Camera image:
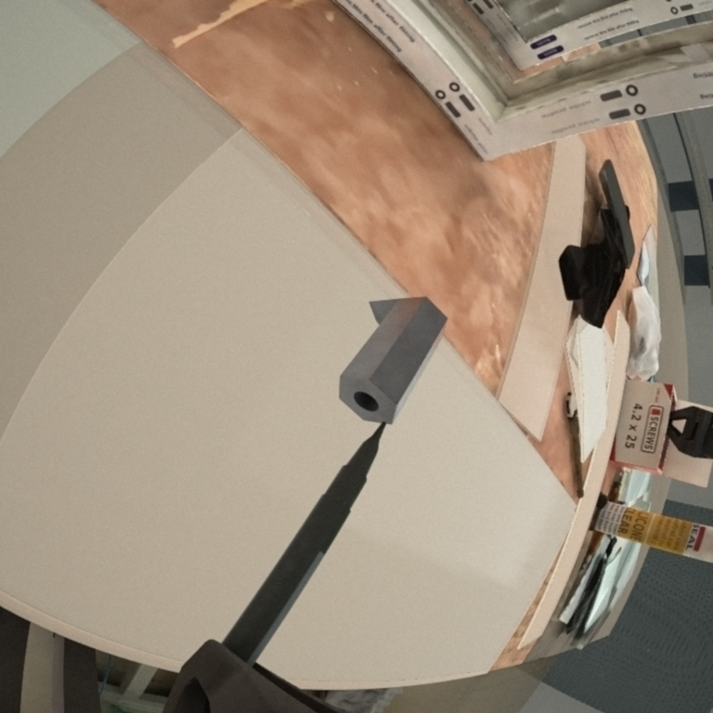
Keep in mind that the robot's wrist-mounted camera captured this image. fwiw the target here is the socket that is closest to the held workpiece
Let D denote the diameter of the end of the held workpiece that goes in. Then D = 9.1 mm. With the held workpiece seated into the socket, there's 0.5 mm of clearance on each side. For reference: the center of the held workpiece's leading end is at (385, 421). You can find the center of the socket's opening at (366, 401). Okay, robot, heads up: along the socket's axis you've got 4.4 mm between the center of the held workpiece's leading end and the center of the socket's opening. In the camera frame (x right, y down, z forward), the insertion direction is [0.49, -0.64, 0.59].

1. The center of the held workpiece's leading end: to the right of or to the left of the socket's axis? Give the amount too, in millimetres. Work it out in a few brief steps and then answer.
Leading end at (385, 421), socket at (366, 401)
Gap along the axis ≈ 4.4 mm
Pushed straight in, it lands at (391, 411)
Its miss has a component of 26.6 px to the right
Scale that way ≈ 2.83 px/mm
Offset = 26.6 / 2.83 = 9.4 mm
Answer: 9.4 mm right

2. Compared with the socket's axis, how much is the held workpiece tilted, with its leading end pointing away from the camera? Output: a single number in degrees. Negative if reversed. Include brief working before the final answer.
If it were straight, the held workpiece would be seen about 59° from end-on
It's seen about 57° from end-on
Its tail end leans 59 - 57 = 2° nearer to the camera, so its leading end points further from the camera
Answer: +2

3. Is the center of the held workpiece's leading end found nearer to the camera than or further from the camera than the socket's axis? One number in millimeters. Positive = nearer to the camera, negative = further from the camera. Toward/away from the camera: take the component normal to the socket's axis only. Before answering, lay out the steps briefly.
Leading end at (385, 421), socket at (366, 401)
Gap along the axis ≈ 4.4 mm
Pushed straight in, it lands at (391, 411)
Its miss has a component of 5.0 px nearer to the camera
Scale that way ≈ 1.5 px/mm
Offset = 5.0 / 1.5 = 3.3 mm
Answer: +3.3

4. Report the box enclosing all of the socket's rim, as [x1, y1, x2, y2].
[353, 391, 378, 411]

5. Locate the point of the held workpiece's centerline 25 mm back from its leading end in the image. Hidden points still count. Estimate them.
(350, 479)

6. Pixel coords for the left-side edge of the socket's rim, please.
(353, 393)

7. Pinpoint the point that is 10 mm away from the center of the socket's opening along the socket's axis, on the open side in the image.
(352, 422)
